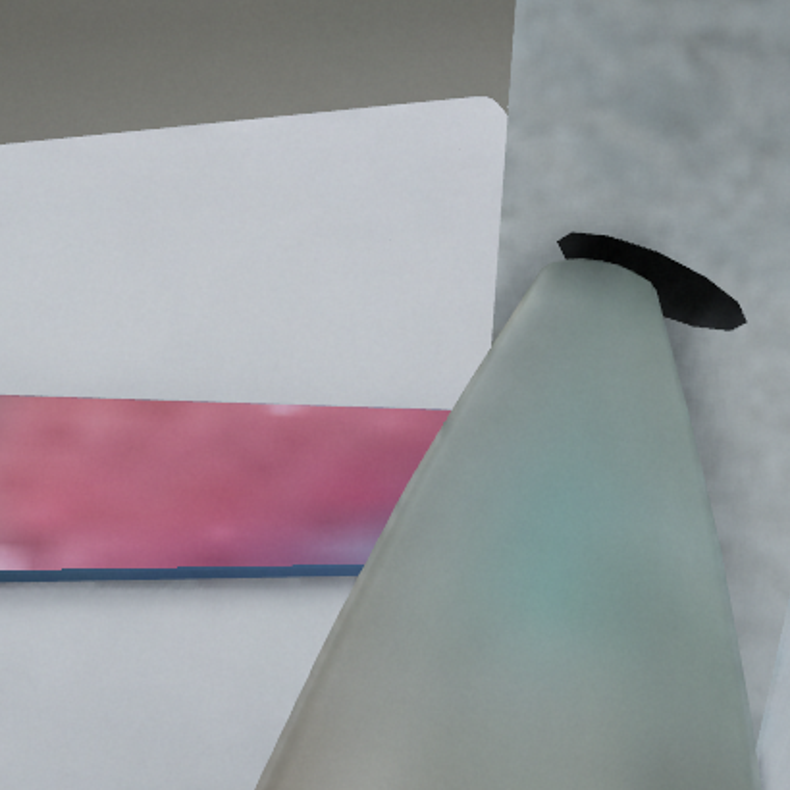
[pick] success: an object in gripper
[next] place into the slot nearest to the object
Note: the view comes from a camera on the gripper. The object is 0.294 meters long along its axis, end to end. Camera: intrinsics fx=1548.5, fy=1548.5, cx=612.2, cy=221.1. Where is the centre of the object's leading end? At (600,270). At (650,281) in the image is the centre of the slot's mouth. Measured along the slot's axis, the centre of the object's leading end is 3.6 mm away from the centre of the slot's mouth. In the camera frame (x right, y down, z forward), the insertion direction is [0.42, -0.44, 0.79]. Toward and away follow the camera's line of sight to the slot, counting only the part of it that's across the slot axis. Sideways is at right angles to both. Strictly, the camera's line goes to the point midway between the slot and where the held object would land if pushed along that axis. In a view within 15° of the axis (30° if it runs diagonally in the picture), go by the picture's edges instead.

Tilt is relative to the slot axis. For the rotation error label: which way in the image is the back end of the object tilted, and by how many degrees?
Right, 17.7°
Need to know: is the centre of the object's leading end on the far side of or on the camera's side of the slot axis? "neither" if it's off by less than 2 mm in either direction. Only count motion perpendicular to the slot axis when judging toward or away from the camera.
neither
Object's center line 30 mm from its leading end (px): (543,639)
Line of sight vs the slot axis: 38.1°
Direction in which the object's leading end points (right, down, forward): [0.08, -0.51, 0.85]
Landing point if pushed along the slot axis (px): (624,243)
